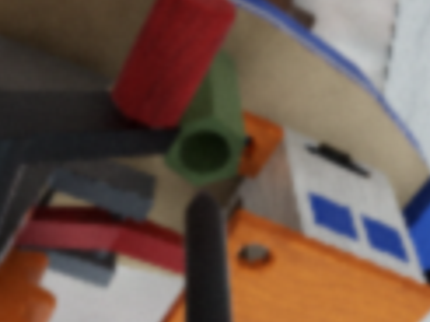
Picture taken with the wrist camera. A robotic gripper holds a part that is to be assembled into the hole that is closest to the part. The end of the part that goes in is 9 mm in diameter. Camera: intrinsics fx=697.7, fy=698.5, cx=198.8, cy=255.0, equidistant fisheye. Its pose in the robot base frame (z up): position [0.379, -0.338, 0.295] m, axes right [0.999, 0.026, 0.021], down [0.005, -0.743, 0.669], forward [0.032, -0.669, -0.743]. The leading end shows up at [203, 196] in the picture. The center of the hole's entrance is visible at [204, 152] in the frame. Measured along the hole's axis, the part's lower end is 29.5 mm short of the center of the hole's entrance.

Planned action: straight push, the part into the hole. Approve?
Not yet. Move the part 8 mm farther from the camera. Then push it straight in.
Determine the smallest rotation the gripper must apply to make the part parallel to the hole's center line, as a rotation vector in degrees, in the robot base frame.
[0, 0, 0]
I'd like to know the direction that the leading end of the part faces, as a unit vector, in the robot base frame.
[0.00, 0.00, -1.00]
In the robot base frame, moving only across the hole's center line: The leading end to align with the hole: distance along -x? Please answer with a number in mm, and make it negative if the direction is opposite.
-1
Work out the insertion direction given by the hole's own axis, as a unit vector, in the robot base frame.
[0.00, 0.00, -1.00]
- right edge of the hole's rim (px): [230, 151]
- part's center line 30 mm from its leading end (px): [207, 290]
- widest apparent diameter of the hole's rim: 52 px
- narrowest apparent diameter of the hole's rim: 43 px
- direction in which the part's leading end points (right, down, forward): [-0.02, -0.67, 0.74]
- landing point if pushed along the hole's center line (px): [200, 128]
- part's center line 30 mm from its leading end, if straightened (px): [207, 290]
